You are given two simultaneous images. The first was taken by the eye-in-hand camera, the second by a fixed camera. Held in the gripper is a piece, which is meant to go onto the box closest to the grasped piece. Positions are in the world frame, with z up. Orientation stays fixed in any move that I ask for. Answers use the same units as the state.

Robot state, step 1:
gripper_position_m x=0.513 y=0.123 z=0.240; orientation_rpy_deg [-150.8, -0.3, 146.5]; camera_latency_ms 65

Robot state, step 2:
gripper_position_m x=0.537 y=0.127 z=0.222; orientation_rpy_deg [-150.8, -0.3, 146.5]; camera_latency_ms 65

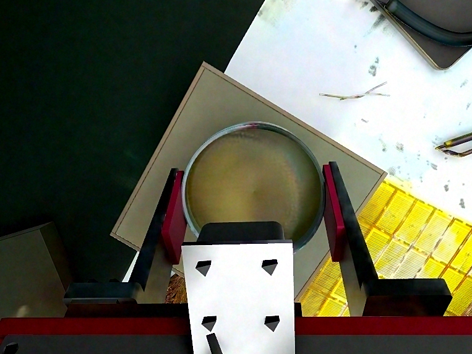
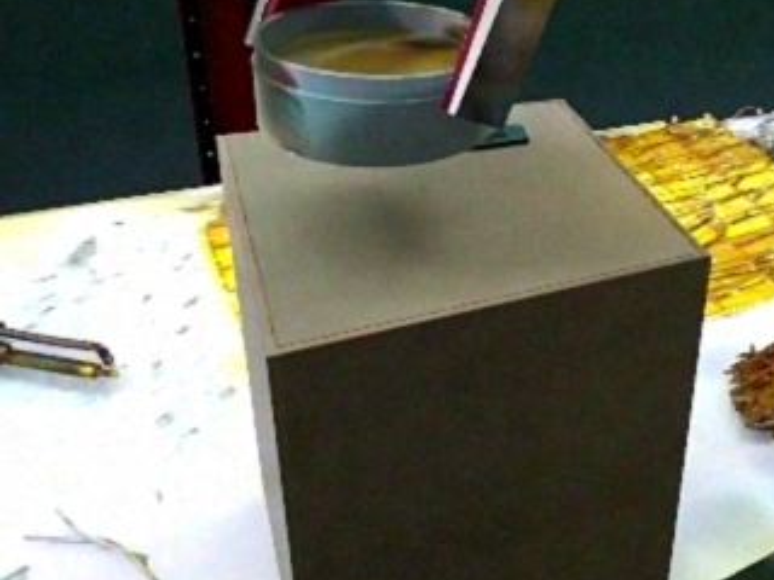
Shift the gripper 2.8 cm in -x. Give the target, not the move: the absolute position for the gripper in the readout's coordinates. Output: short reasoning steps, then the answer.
Now at x=0.537 y=0.127 z=0.222
Move by x=-0.028 y=0.000 z=0.000
x: 0.537 - 0.028 = 0.509
y: 0.127 + 0.000 = 0.127
z: 0.222 + 0.000 = 0.222
Final answer: x=0.509 y=0.127 z=0.222
